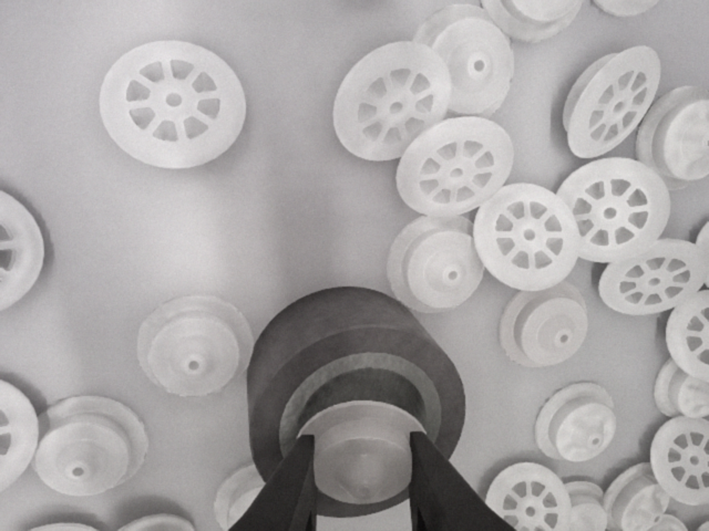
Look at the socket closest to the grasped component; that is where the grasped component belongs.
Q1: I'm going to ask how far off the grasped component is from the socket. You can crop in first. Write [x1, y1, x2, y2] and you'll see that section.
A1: [180, 221, 490, 531]
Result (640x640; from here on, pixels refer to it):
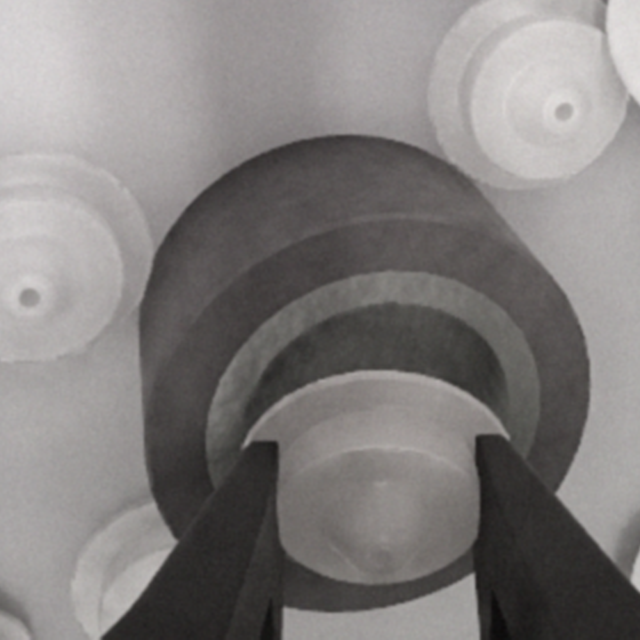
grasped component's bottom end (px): (376, 460)
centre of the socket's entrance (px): (378, 426)
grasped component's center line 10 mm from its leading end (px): (379, 544)
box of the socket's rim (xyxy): [240, 302, 509, 542]
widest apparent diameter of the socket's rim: 277 px
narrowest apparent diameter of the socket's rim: 228 px
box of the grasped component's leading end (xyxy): [240, 363, 511, 545]
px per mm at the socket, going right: 8.9
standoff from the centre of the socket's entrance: 7.9 mm
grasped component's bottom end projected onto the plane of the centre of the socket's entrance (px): (359, 417)
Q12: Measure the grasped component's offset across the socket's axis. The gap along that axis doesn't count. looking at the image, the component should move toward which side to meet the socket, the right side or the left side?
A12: the right side
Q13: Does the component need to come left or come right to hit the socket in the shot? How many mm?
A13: Right, 1.5 mm
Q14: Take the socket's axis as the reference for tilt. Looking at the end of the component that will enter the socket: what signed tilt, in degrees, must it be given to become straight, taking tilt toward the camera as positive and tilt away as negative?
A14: -10.1°
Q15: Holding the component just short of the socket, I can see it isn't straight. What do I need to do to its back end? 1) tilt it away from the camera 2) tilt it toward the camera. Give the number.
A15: 2
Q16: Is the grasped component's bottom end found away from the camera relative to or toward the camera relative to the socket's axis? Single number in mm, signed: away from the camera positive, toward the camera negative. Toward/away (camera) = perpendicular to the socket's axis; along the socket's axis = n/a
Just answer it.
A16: -2.2
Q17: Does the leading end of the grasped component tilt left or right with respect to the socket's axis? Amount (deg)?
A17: right, 14.8°
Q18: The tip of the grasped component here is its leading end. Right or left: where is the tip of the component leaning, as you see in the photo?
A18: right
